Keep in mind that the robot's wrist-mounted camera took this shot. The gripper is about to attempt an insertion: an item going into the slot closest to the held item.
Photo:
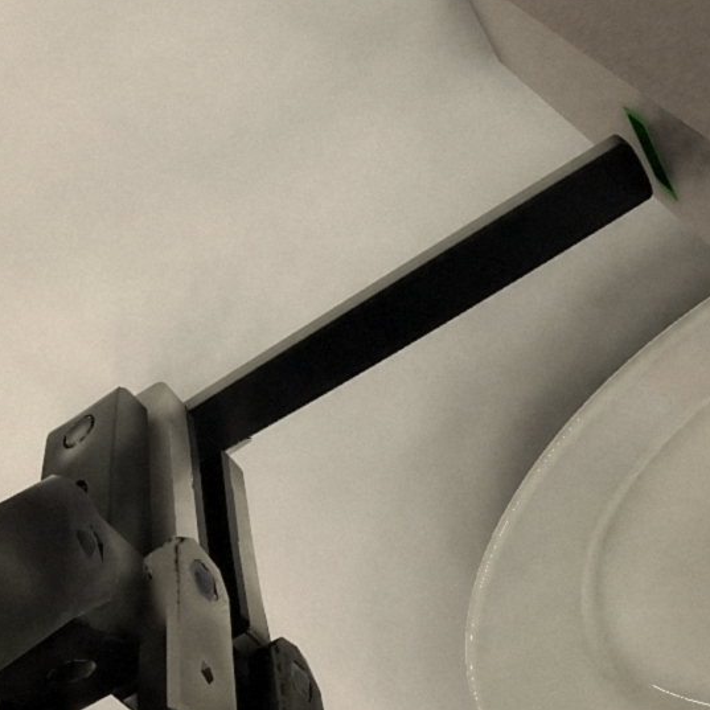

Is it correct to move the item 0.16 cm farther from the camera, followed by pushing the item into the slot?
Not yet. That move goes the wrong way. Move the item 0.16 cm closer to the camera. Then slide it straight in.
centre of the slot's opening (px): (650, 153)
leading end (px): (638, 162)
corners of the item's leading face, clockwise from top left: (619, 129), (628, 137), (657, 195), (647, 186)
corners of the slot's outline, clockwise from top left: (626, 111), (643, 124), (674, 194), (657, 179)
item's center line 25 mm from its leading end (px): (484, 254)
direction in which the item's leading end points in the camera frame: [0.83, -0.52, -0.21]
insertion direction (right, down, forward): [0.84, -0.52, -0.18]
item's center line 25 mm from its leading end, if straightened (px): (484, 253)
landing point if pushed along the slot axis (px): (649, 156)
